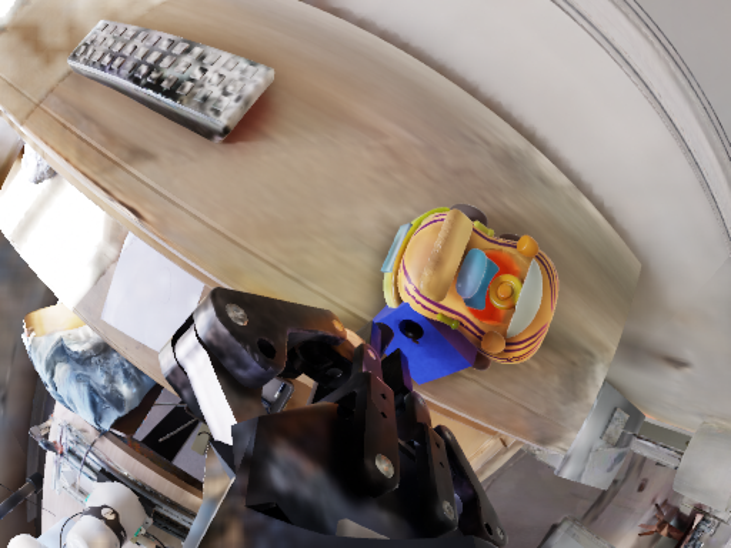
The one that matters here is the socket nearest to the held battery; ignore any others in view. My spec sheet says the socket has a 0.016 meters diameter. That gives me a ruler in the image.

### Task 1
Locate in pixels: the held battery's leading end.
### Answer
[383, 331]
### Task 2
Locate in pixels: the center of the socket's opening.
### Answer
[411, 329]
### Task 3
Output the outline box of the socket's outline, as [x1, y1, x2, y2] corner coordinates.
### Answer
[398, 319, 423, 339]
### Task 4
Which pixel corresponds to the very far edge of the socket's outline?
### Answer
[406, 337]
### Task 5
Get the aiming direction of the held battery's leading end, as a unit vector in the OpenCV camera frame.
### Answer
[0.46, -0.53, 0.71]
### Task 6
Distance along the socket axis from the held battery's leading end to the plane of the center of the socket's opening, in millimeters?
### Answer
11.8 mm
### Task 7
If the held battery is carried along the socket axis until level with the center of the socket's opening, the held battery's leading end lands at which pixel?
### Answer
[391, 318]
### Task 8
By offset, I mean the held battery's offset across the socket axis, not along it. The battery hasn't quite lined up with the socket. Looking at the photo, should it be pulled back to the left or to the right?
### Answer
It should be pulled back to the right.
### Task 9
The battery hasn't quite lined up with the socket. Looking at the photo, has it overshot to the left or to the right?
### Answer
It has overshot to the left.
